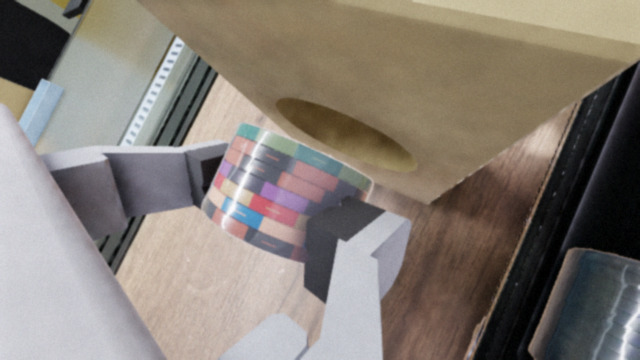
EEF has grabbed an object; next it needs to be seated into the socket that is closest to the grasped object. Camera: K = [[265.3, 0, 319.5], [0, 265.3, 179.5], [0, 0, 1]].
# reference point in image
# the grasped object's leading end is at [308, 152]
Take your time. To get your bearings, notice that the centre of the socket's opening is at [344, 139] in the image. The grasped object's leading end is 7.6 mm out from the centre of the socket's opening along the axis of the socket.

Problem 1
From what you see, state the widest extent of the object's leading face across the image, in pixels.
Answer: 149 px
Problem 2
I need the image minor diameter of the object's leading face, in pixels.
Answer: 14 px
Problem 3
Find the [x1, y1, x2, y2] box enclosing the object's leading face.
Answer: [239, 119, 375, 181]
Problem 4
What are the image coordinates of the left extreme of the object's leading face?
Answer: [241, 123]
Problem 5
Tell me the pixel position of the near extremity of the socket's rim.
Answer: [359, 120]
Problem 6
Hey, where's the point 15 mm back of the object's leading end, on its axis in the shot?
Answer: [287, 200]
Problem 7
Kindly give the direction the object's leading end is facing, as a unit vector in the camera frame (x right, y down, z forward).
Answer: [0.40, -0.92, 0.01]
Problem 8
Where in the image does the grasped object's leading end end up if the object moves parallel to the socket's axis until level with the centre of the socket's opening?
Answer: [319, 129]
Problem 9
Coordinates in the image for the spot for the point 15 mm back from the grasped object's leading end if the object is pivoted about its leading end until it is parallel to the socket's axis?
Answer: [286, 200]
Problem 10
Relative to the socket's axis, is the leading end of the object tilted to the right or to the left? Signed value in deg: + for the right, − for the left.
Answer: -2
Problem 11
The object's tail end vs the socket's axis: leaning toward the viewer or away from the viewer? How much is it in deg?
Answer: Away, 2°
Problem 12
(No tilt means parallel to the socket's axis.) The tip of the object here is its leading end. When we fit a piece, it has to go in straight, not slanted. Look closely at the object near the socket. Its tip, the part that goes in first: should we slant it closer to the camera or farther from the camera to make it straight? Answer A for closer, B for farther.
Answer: B
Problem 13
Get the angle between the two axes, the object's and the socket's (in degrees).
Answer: 2°
